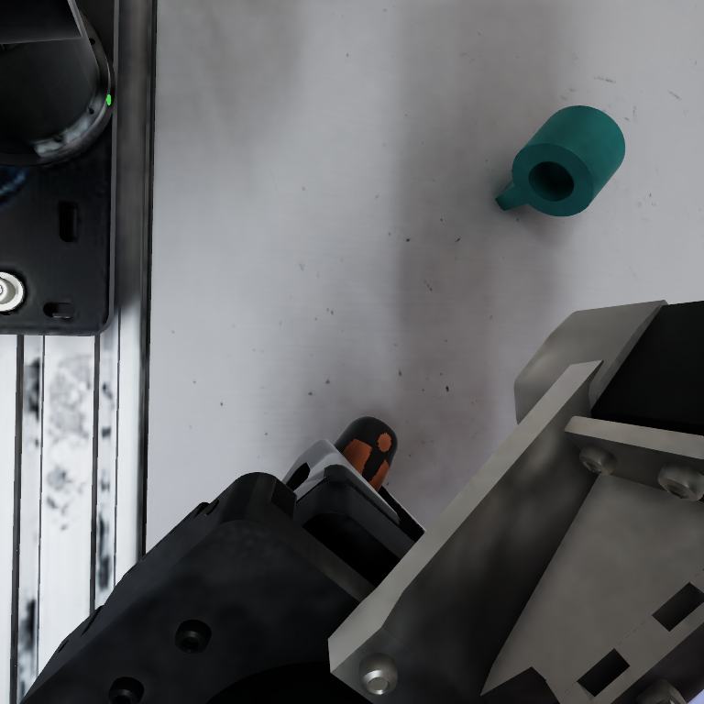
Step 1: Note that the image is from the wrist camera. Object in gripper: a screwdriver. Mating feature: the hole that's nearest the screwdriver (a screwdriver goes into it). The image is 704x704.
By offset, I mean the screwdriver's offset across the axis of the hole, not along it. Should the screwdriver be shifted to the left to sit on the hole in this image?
Yes
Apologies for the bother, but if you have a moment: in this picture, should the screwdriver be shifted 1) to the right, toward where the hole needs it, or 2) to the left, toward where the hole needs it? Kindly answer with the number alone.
2
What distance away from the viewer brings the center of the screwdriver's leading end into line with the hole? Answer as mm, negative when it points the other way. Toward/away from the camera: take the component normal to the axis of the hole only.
16
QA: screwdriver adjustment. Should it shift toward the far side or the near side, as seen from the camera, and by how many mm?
Far side, 16 mm
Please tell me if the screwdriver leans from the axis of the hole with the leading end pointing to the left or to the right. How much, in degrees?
left, 7.6°
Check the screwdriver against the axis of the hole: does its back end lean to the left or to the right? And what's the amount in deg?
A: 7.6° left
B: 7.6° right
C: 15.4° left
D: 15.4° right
B
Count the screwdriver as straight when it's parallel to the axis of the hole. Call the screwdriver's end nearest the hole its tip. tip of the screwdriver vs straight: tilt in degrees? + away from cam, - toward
+20.8°
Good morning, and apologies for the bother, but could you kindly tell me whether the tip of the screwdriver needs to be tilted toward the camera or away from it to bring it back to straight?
Toward
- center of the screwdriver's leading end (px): (378, 427)
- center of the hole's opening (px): (550, 182)
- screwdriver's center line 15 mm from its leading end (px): (361, 456)
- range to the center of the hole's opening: 27.6 cm
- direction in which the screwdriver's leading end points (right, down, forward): [0.48, -0.67, 0.56]
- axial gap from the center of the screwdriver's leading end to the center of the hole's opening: 164 mm
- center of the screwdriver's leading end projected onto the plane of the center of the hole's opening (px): (584, 176)
